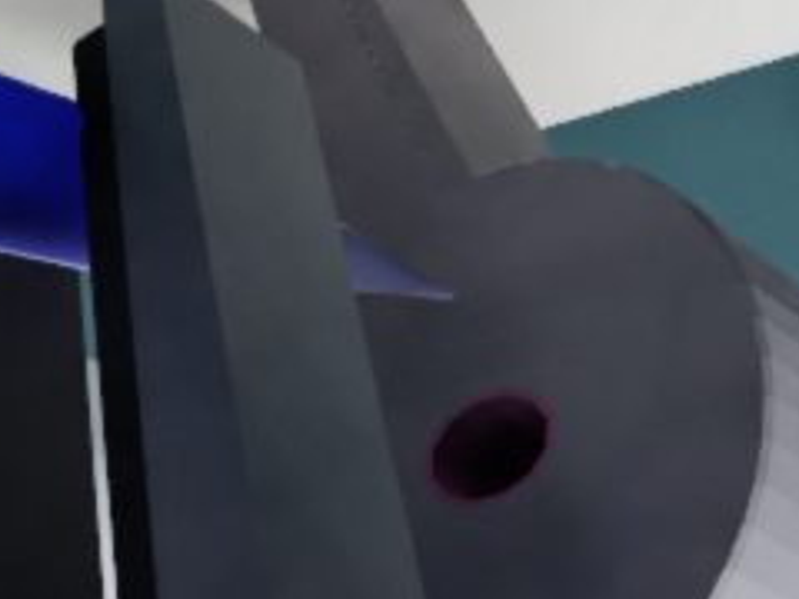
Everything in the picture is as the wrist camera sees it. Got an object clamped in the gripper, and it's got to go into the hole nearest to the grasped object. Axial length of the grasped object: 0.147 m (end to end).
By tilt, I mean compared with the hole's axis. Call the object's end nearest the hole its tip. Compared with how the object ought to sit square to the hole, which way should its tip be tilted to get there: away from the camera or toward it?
Toward it
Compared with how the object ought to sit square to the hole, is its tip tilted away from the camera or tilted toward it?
Away from the camera
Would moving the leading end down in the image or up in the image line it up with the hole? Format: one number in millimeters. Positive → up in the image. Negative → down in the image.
-8.0
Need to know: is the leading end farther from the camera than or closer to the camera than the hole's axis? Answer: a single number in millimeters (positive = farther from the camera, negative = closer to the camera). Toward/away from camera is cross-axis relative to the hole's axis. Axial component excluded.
-0.3
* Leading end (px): (452, 295)
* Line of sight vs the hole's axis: 40 degrees
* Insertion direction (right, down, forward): [0.59, 0.47, 0.65]
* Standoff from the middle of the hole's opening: 12.2 mm
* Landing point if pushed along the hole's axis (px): (545, 354)
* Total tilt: 14 degrees
